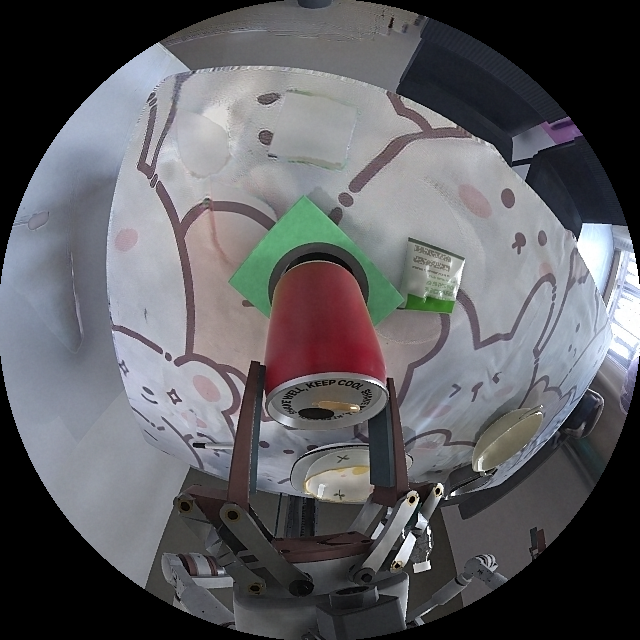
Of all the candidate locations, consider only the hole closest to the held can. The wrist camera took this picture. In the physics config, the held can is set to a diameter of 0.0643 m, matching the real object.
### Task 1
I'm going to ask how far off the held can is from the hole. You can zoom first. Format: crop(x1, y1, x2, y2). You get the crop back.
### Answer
crop(170, 180, 460, 470)
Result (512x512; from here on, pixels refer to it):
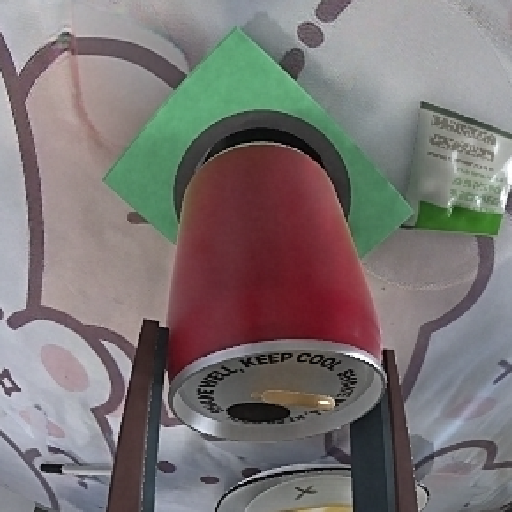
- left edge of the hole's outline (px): (189, 193)
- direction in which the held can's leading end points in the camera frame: [-0.07, -0.67, 0.74]
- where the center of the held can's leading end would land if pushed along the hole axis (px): (260, 199)

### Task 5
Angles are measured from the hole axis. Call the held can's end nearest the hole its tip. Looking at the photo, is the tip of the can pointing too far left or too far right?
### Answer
It's pointing too far left.
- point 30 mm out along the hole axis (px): (259, 223)

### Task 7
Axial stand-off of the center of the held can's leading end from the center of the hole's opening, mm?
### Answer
Hard to tell from this far: about 3 to 22 mm. A closer look would settle it.
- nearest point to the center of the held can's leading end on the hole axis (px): (260, 208)

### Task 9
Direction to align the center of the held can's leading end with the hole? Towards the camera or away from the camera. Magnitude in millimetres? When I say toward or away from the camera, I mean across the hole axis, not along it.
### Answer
0 mm

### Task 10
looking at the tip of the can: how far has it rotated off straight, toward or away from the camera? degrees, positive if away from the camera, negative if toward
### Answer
-18°

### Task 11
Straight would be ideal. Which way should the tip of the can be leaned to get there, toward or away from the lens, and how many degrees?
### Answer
Away from the lens, 18°
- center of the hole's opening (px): (261, 200)
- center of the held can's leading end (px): (259, 207)
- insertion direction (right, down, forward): [0.02, -0.40, 0.92]
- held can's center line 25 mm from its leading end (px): (263, 247)
